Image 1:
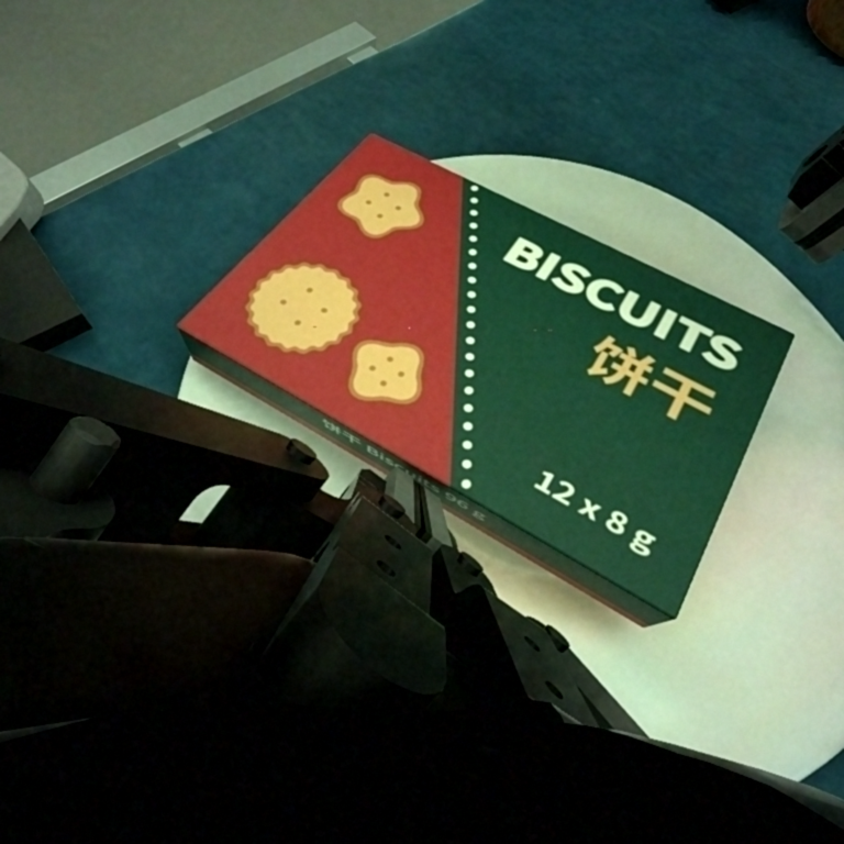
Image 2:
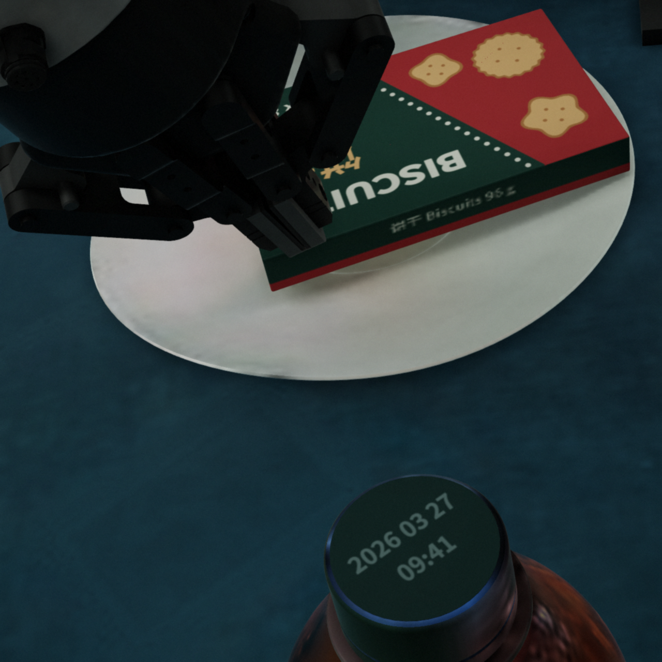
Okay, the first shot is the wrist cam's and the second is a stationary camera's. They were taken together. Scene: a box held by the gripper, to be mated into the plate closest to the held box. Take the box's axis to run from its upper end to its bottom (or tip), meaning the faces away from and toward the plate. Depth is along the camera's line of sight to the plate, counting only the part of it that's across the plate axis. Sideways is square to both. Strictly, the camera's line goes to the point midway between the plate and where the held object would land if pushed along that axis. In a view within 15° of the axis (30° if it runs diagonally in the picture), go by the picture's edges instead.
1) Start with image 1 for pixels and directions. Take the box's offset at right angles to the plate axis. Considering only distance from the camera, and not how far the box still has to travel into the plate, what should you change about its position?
Move it closer to the camera

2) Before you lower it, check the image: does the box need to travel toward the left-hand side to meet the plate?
No

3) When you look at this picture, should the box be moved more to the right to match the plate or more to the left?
right

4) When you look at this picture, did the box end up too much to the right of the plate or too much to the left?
left
